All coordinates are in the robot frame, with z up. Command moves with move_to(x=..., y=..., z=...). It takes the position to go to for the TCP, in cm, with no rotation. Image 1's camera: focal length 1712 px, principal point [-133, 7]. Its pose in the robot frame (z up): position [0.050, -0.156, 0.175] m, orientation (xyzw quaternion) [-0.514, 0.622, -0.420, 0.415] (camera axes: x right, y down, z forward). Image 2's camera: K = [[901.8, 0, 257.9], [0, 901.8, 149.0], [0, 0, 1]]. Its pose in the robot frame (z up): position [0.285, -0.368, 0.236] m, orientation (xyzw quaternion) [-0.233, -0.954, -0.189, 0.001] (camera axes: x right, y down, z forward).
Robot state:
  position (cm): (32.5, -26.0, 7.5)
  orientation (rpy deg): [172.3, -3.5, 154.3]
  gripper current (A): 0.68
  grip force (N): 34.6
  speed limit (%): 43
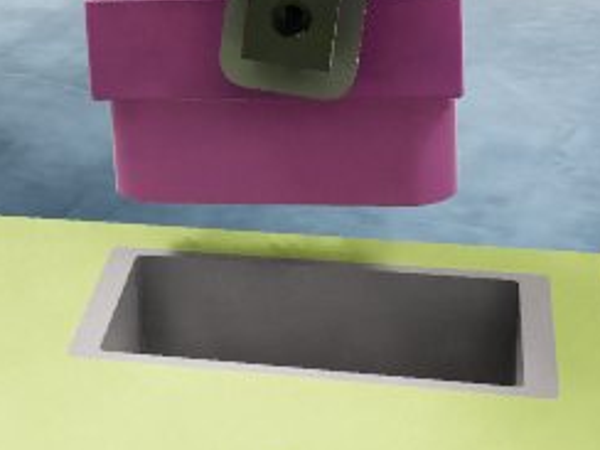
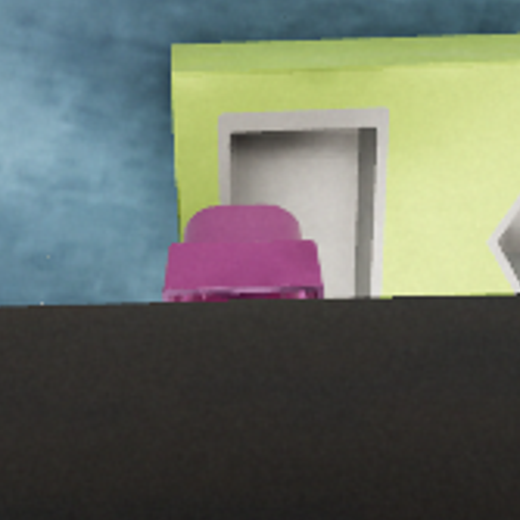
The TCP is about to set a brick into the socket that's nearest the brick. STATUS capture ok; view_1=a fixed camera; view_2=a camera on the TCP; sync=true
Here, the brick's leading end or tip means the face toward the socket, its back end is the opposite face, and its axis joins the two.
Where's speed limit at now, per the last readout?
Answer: 43%

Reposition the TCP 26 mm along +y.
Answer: move_to(x=32.5, y=-23.4, z=7.5)

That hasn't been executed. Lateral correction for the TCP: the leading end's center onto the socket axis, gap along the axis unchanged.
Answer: move_to(x=30.7, y=-25.8, z=7.5)
